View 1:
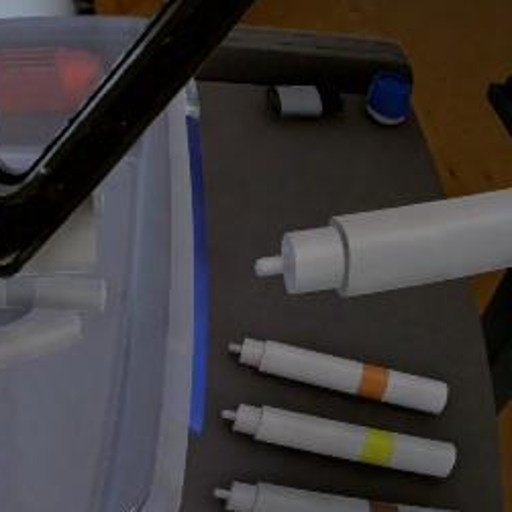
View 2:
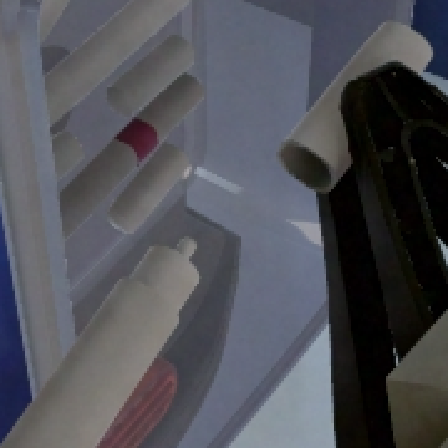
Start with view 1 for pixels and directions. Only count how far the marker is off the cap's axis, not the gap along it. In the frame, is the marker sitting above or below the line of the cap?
Below

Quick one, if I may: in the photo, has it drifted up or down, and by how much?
Down, 8 mm

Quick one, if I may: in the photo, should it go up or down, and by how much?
Up, 8 mm

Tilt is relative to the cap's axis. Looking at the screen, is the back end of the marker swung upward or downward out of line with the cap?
upward

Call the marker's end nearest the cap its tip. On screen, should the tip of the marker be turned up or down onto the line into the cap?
up

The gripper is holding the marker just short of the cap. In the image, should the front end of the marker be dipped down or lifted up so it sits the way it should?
up

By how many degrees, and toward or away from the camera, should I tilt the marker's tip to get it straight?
6 degrees, toward the camera.

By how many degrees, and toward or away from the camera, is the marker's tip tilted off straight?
6 degrees, away from the camera.
